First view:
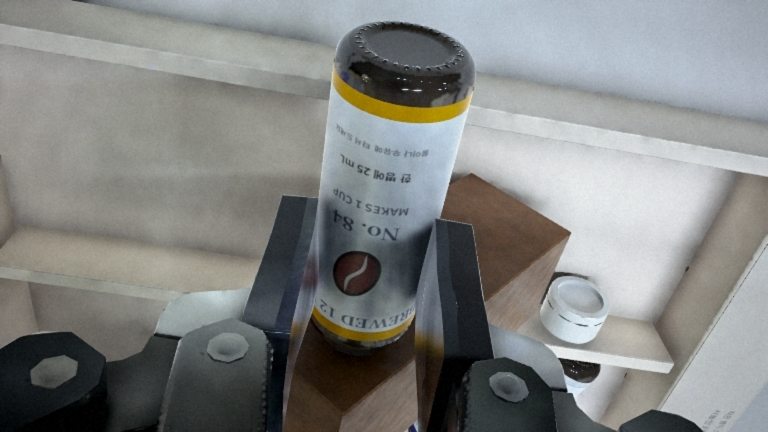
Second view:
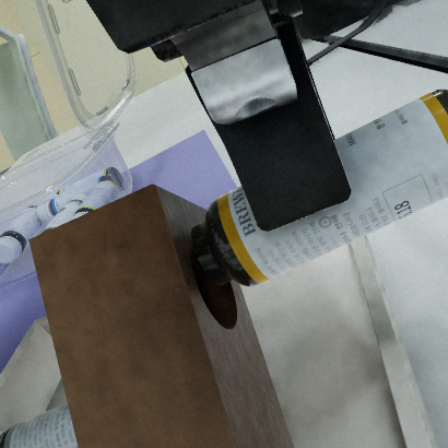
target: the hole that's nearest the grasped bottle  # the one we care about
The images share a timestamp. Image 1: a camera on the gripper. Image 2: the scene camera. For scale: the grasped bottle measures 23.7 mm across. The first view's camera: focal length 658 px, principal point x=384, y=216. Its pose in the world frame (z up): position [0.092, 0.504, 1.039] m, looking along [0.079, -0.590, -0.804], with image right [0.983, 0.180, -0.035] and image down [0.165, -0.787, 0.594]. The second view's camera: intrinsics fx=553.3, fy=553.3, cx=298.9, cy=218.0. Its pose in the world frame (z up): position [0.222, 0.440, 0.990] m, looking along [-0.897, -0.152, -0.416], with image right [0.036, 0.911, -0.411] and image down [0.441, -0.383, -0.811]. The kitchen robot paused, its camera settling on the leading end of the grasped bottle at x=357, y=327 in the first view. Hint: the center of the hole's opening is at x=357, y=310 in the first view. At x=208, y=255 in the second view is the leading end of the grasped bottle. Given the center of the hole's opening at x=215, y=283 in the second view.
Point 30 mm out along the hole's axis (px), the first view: x=379, y=210
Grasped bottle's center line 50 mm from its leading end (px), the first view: x=391, y=143
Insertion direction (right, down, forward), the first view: [-0.18, 0.79, 0.59]
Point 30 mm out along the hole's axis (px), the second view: x=323, y=239
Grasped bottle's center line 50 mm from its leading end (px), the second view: x=393, y=167
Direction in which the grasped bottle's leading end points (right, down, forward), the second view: [-0.89, 0.43, 0.14]
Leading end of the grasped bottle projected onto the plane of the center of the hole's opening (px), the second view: x=200, y=259
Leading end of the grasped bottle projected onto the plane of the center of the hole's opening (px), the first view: x=355, y=335
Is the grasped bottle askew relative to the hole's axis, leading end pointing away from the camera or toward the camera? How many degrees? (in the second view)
Toward, 1°
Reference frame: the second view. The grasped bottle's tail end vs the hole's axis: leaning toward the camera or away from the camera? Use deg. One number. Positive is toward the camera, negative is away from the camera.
-1
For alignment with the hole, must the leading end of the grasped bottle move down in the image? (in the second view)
Yes
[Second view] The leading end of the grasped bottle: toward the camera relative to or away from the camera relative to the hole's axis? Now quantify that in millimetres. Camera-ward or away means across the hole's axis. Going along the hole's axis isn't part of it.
Toward, 3.5 mm
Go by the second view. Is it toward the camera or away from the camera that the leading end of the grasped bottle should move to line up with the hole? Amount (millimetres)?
Away, 3.5 mm
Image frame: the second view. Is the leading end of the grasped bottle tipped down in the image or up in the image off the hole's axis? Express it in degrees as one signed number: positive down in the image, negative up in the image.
3
